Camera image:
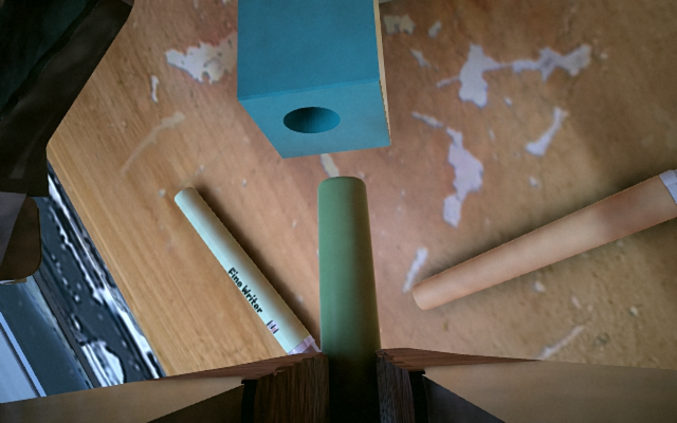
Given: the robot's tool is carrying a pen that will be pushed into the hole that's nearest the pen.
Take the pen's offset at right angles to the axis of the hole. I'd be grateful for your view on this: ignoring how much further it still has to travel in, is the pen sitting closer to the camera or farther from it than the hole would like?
closer

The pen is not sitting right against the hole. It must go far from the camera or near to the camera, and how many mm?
Far from the camera, by 2 mm.

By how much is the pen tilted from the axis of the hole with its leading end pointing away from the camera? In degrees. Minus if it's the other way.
+1.2

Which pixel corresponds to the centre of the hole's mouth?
(311,120)

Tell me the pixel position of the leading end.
(341,183)

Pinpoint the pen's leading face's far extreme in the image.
(341,191)

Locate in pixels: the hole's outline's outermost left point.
(283,122)

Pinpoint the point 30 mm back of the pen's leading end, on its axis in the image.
(350,346)

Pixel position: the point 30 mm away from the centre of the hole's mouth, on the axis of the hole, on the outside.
(317,267)

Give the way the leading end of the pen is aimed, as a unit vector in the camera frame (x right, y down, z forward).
[-0.05, -0.95, 0.30]

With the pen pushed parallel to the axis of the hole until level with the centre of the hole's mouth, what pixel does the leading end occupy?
(337,114)

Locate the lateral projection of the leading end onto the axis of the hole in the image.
(314,187)

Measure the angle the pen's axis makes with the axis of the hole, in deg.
1.2 degrees
